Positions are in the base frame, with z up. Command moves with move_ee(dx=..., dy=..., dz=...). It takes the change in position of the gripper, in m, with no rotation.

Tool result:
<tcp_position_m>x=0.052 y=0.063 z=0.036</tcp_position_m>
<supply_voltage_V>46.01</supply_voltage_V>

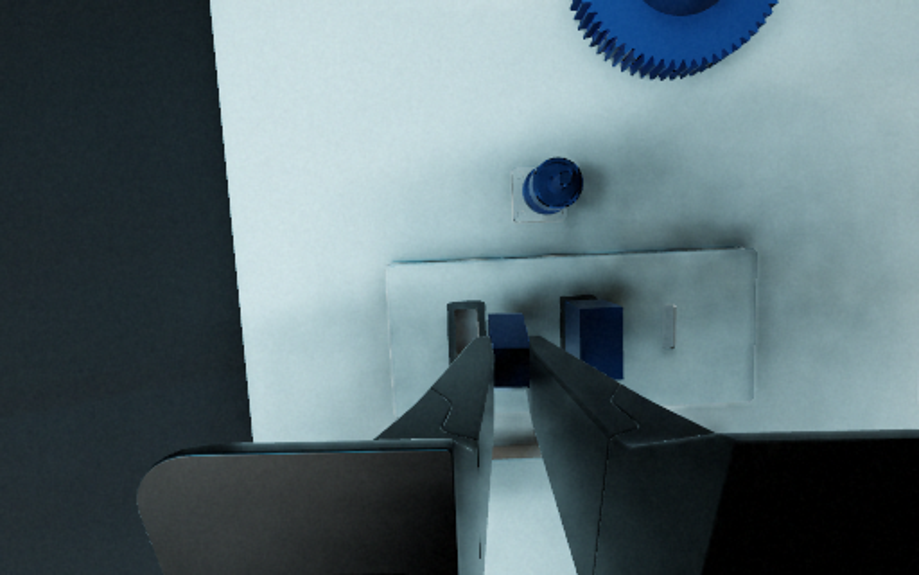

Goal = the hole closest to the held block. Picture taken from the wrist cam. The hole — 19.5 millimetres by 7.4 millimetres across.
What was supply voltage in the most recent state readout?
46.01 V
